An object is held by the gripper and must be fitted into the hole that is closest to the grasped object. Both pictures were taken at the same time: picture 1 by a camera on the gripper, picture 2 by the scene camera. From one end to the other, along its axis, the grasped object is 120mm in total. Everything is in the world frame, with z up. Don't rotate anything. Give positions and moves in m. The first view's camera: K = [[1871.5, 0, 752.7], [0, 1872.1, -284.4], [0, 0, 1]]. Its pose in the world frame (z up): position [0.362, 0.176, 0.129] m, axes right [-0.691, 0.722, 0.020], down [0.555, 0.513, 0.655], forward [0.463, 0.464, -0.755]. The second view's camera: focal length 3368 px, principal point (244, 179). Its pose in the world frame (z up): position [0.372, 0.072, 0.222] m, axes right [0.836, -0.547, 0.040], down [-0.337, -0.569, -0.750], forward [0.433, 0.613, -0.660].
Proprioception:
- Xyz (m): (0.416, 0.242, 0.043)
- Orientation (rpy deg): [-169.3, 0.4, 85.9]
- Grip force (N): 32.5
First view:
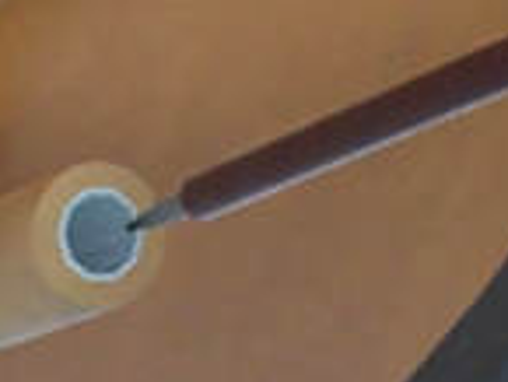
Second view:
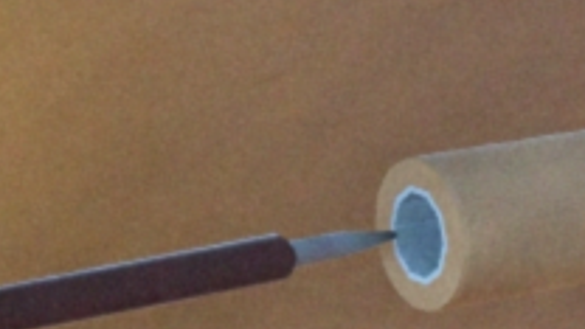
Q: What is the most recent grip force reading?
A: 32.5 N

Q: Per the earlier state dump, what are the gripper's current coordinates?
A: (0.416, 0.242, 0.043)

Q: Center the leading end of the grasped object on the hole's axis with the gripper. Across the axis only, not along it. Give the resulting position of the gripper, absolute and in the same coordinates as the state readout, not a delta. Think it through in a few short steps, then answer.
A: Now at (0.416, 0.242, 0.043)
Move by (0.000, -0.002, 0.001)
x: 0.416 + 0.000 = 0.416
y: 0.242 - 0.002 = 0.240
z: 0.043 + 0.001 = 0.044
=> (0.416, 0.240, 0.044)

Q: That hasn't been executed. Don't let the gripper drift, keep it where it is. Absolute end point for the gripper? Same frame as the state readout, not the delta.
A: (0.416, 0.242, 0.043)
